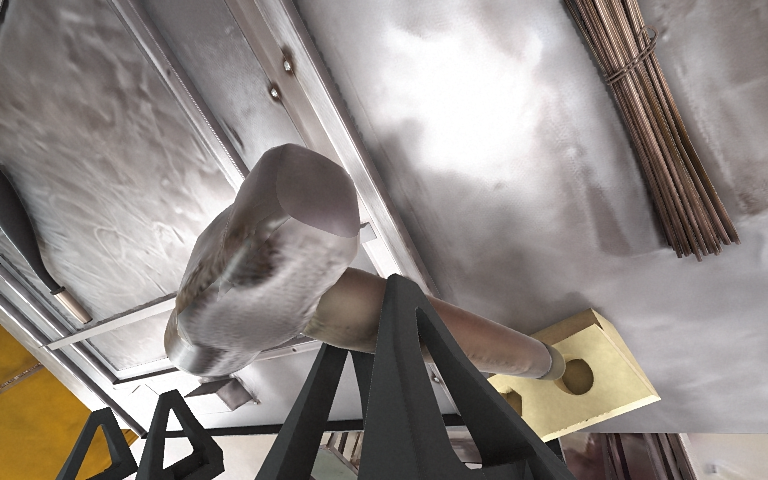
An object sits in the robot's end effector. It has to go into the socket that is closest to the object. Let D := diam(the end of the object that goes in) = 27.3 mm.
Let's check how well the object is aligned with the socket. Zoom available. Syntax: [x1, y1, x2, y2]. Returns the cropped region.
[460, 310, 620, 470]
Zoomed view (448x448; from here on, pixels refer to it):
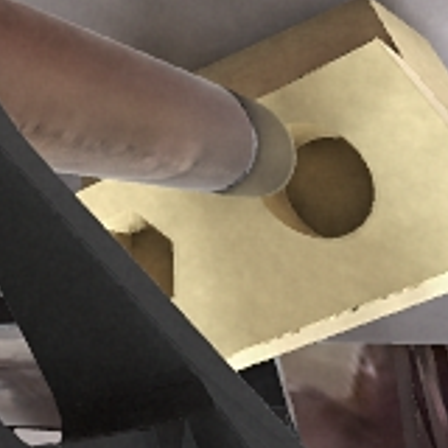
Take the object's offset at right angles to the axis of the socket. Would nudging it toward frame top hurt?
Yes
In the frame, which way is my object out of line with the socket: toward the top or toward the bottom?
top
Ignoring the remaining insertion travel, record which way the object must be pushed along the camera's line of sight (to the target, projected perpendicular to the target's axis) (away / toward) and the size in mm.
Toward, 11.7 mm
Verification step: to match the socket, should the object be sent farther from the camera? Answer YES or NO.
NO
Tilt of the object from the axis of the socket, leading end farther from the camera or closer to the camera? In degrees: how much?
Farther, 1 degree
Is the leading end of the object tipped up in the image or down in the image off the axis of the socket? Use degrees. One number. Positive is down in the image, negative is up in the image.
-2
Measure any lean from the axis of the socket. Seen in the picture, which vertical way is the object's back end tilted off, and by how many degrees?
Down, 2°
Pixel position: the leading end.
(245,147)
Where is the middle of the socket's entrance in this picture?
(310,178)
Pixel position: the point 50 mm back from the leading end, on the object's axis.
(173,127)
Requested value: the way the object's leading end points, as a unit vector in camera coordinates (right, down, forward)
[0.71, 0.36, 0.60]
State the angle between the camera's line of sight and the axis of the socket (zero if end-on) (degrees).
16 degrees
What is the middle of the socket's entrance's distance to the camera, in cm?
29.4 cm
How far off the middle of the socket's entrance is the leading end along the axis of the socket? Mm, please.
18.1 mm
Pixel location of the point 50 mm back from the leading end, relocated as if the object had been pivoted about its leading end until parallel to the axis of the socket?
(170,117)
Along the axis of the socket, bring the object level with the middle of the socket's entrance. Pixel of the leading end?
(267,156)
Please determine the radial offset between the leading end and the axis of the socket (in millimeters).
11.7 mm
